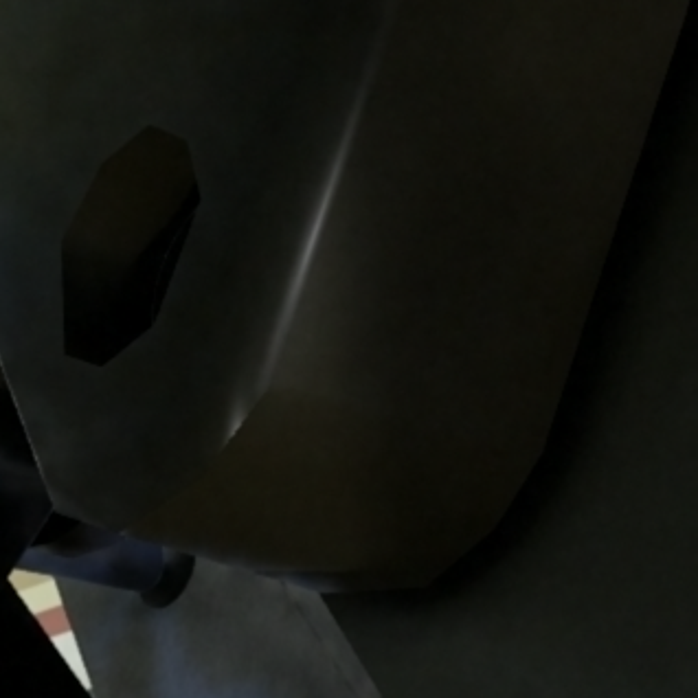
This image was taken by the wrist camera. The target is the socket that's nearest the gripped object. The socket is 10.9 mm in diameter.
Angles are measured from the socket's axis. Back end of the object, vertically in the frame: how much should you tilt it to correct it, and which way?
12.6°, up
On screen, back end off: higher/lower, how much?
Lower, 12.6°
